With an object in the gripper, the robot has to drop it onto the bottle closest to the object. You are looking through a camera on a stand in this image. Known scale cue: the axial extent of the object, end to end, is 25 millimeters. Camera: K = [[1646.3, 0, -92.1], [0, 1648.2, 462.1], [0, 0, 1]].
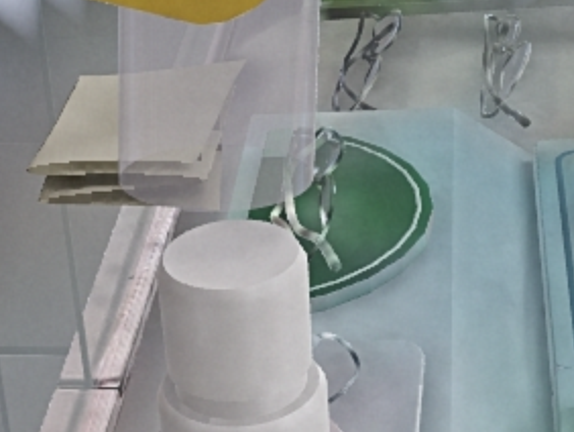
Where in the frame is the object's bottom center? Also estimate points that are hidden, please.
(215, 176)

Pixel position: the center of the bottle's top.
(230, 252)

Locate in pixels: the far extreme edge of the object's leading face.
(212, 144)

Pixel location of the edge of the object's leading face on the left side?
(118, 179)

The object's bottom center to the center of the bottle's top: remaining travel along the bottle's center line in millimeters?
5 mm

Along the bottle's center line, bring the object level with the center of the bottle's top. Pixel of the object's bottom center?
(219, 229)

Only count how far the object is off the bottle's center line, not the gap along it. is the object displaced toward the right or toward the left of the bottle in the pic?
toward the left

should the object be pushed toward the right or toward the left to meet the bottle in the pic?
toward the right

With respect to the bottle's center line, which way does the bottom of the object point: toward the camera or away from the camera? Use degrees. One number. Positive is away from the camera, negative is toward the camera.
-7

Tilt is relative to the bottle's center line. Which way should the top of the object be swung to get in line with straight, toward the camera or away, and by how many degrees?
Toward the camera, 7°

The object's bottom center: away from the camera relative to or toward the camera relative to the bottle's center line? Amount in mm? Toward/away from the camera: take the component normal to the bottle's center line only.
4 mm away

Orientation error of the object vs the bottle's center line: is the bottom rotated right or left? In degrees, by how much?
5° left

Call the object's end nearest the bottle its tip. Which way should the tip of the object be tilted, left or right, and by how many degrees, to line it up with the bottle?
Right, 5 degrees
